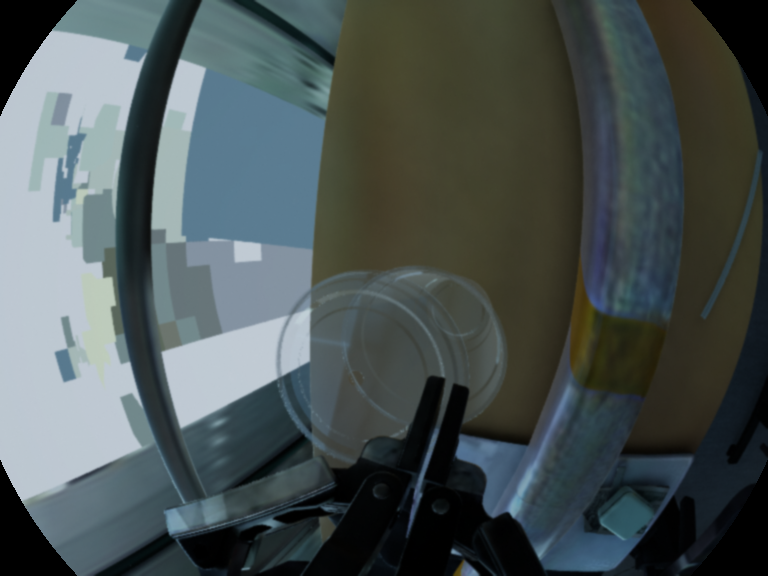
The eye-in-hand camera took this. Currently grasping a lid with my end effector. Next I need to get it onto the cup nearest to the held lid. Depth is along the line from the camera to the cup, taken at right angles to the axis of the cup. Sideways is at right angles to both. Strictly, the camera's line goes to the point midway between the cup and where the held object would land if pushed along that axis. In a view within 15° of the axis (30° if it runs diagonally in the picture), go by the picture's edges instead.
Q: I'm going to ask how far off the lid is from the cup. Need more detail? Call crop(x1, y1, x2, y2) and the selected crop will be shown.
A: crop(180, 166, 590, 576)
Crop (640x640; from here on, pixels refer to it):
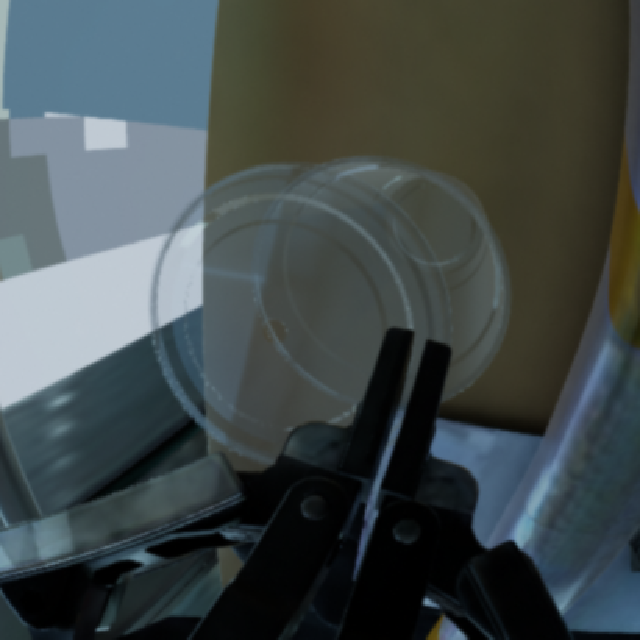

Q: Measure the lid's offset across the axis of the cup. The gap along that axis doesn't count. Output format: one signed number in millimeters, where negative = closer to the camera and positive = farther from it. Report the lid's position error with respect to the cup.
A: 13

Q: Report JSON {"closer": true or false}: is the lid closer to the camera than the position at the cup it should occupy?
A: {"closer": false}
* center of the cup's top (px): (369, 296)

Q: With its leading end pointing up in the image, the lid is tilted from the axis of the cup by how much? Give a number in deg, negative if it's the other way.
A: -3

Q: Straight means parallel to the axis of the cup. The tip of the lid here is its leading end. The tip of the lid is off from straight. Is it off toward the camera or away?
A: away

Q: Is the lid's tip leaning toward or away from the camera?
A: It's leaning away from the camera.
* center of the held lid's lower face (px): (285, 325)
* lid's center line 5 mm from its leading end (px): (278, 329)
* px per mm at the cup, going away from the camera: 2.7
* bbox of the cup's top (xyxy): [250, 155, 511, 411]

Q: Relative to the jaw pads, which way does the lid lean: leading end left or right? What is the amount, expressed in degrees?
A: 0 degrees
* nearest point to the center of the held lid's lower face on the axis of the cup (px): (338, 328)
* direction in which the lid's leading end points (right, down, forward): [0.32, 0.05, 0.95]
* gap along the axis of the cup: 0.026 m
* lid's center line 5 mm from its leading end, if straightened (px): (276, 332)
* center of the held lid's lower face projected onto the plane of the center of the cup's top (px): (322, 295)
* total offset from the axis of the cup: 0.017 m
